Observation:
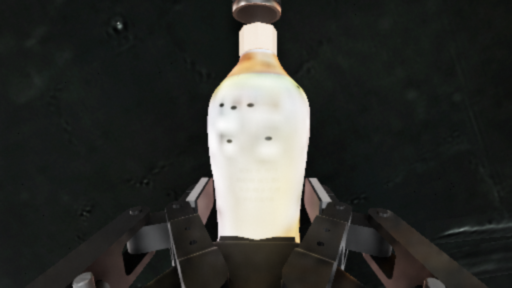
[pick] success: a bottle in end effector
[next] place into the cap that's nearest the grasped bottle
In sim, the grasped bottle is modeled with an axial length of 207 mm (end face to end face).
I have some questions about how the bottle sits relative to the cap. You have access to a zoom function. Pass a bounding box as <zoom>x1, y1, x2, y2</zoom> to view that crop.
<zoom>170, 0, 370, 200</zoom>
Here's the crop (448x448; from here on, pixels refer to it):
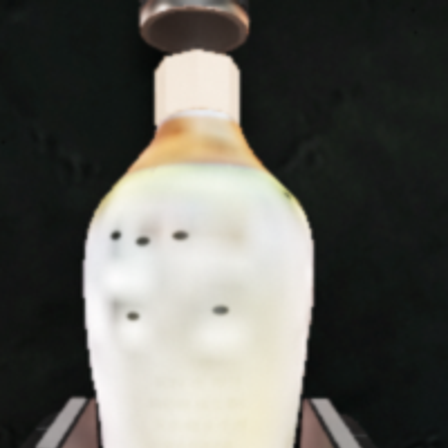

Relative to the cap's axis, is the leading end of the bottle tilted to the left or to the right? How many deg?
1 degree left

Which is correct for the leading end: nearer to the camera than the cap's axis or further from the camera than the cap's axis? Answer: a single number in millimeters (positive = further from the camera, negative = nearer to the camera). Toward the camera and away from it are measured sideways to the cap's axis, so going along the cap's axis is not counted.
5

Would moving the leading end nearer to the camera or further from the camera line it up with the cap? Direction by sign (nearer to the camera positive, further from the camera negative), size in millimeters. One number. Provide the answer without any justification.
5

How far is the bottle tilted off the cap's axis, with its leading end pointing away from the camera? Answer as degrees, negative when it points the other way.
5

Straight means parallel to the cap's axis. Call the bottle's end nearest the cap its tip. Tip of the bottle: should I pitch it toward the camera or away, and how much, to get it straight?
Toward, 5°
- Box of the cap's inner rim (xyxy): [148, 10, 240, 52]
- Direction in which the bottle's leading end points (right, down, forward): [0.00, -1.00, -0.06]
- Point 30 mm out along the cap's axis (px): (192, 143)
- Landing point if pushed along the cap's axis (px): (197, 41)
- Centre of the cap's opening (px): (194, 33)
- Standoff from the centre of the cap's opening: 8 mm
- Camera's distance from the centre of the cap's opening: 15.8 cm
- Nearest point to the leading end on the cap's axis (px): (194, 65)
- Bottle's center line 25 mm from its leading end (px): (197, 156)
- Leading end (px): (197, 71)
